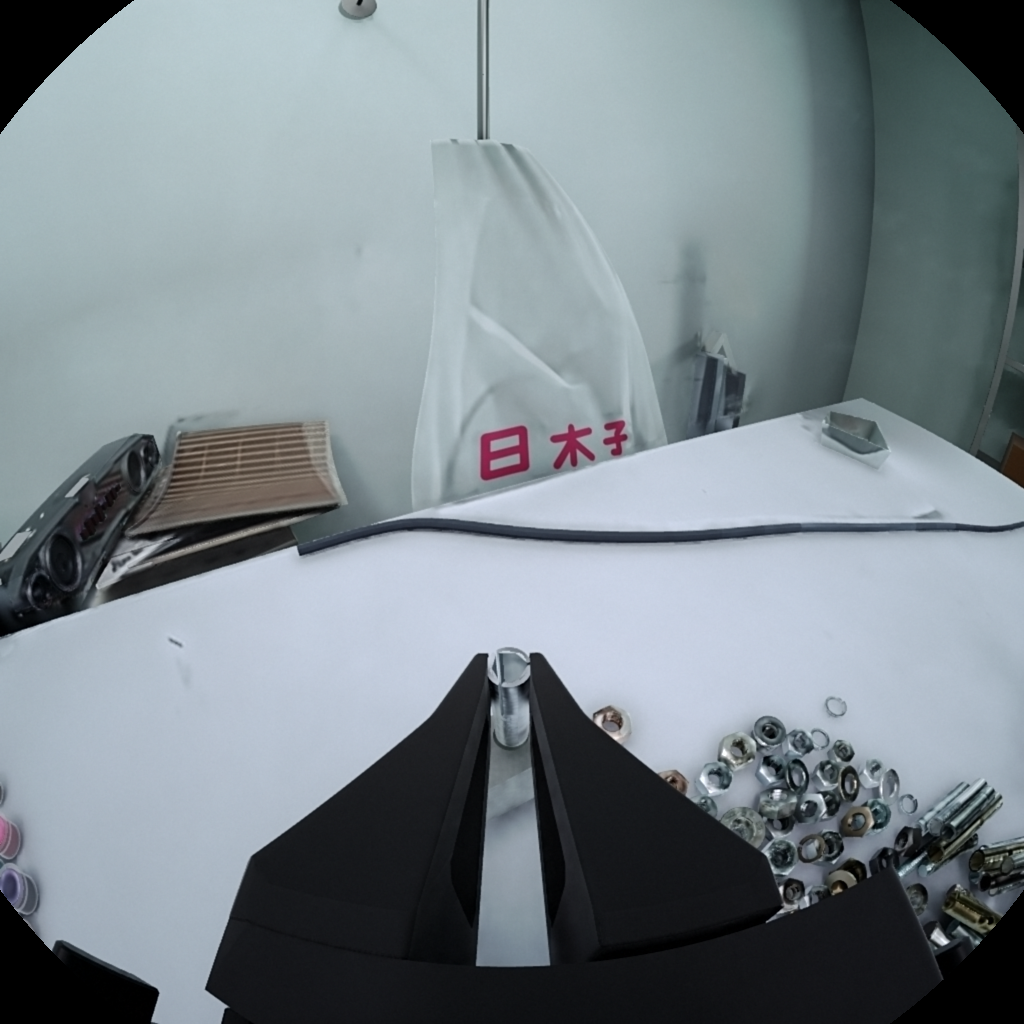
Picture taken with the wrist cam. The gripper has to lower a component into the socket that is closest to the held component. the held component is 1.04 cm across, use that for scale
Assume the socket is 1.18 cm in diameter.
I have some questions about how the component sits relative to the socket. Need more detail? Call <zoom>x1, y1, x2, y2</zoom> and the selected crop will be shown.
<zoom>440, 600, 610, 770</zoom>
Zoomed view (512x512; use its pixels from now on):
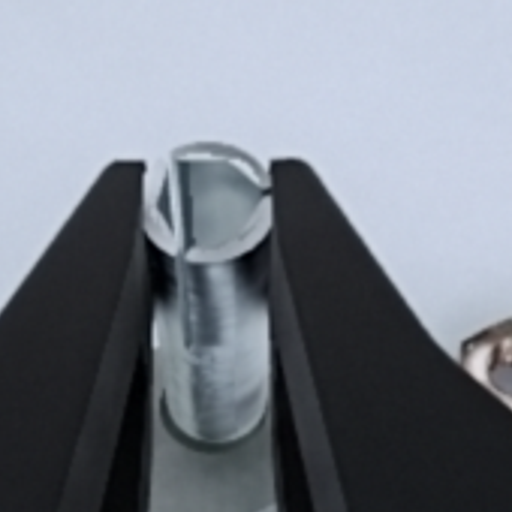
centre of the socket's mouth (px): (213, 407)
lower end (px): (216, 396)
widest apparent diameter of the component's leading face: 100 px
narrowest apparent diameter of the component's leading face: 90 px
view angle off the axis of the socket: 27.2°
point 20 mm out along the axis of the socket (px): (211, 317)
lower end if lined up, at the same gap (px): (212, 375)
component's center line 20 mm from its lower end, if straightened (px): (215, 300)
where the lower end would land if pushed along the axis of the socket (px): (217, 427)

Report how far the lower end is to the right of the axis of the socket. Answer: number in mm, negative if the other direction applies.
+0.4

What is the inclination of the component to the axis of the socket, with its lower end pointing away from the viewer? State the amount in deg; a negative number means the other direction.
+9.0

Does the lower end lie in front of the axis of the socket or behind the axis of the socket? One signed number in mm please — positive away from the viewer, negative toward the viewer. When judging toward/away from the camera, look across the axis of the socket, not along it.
-2.6

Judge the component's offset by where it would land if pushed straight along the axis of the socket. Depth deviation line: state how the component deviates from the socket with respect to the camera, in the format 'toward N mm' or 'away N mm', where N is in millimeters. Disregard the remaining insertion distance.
toward 2.6 mm
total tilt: 9.1°
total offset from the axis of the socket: 2.6 mm
